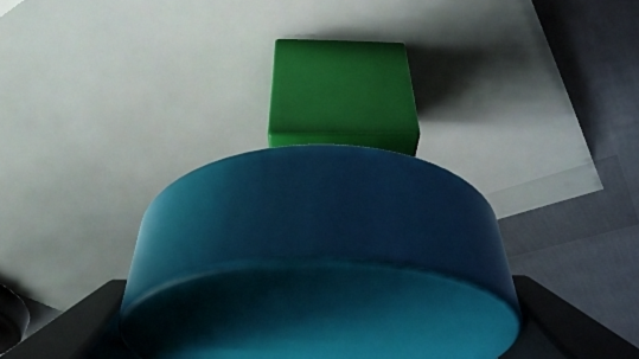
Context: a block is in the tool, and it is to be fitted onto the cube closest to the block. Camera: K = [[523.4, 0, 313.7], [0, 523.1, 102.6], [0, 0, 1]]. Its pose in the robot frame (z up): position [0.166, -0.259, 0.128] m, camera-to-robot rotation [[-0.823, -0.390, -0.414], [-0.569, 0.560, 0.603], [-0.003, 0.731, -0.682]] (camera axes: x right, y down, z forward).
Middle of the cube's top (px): (341, 179)
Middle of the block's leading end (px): (319, 245)
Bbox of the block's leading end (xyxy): [142, 141, 496, 309]
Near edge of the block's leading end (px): (312, 140)
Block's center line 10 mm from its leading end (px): (319, 313)
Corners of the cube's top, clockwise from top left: (265, 133), (423, 133), (403, 216), (274, 216)
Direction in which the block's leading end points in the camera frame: [0.00, -0.75, 0.67]
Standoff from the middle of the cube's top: 20 mm
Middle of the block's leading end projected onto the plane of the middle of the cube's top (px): (318, 142)
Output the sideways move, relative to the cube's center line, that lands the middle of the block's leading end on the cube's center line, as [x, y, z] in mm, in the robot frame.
[-10.1, 6.8, 0.0]
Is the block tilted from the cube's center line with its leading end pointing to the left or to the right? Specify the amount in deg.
0°
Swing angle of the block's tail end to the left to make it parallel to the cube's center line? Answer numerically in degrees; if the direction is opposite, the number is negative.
0
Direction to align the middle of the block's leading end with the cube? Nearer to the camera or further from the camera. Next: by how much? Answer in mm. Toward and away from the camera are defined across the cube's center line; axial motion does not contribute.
Further, 11 mm
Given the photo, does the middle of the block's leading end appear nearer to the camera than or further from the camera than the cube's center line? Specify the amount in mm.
Nearer, 11 mm
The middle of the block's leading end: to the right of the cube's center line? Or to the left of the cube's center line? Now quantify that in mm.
Left, 4 mm
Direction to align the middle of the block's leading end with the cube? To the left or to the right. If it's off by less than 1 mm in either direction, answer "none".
Right
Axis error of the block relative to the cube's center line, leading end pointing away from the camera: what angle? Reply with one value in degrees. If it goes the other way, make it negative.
-1
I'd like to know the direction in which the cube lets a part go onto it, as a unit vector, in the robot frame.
[0.00, 0.00, -1.00]
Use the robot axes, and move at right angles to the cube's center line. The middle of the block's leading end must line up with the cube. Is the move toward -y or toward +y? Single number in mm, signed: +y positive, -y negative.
7
